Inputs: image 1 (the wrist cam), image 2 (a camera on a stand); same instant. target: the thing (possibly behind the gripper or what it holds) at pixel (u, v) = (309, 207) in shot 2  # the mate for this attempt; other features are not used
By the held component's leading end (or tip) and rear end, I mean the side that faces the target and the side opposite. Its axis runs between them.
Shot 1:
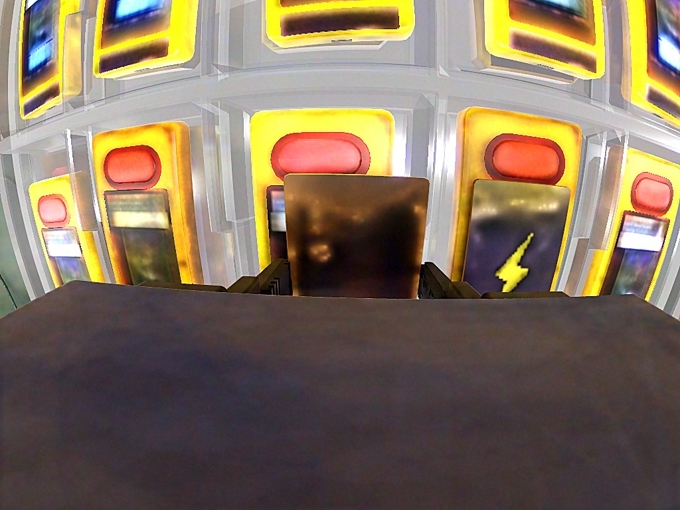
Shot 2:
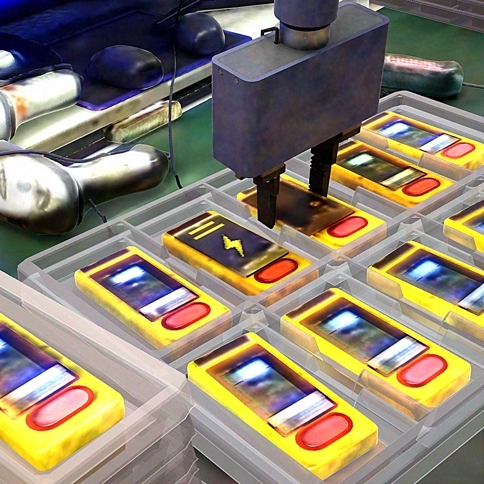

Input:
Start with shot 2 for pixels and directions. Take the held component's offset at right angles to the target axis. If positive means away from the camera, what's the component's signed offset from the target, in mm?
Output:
-7.8 mm
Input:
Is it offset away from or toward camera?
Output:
Toward
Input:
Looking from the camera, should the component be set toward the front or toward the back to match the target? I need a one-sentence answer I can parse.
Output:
It should be set toward the back.
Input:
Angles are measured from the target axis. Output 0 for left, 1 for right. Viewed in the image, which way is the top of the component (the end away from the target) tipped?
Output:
0
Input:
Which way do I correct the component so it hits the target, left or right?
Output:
right
